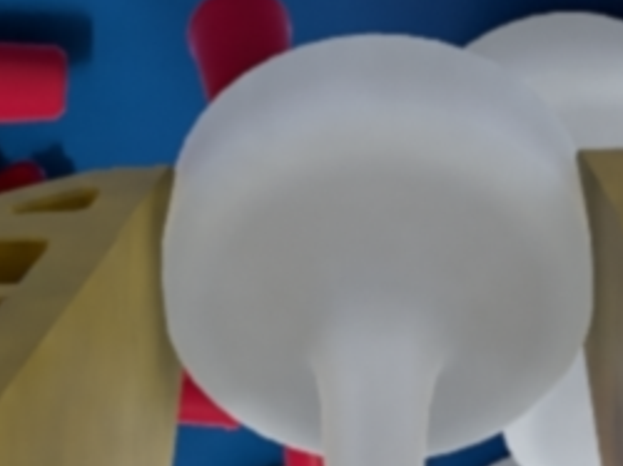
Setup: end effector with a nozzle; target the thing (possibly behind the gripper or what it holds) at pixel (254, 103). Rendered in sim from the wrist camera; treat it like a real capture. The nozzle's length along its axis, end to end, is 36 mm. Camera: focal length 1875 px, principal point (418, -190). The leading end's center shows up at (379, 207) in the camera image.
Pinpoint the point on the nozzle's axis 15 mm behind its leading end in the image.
(376, 341)

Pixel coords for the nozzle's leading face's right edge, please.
(585, 176)

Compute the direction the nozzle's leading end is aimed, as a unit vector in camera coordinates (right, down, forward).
[0.00, -0.44, 0.90]

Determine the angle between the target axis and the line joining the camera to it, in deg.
36

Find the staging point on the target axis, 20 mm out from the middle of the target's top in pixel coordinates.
(291, 274)

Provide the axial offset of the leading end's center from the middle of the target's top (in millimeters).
6.1

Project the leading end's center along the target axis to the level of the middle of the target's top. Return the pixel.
(365, 159)

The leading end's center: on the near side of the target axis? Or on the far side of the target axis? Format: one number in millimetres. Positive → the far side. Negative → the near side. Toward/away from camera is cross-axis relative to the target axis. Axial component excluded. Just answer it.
8.2

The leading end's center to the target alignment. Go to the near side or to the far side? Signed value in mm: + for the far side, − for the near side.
-8.2

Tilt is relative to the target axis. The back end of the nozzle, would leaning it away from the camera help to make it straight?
Yes

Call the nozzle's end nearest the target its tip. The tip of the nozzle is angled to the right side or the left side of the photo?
It is angled to the right side.

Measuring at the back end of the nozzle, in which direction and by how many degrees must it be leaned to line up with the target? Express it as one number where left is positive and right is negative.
-11°

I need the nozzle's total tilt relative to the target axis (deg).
12
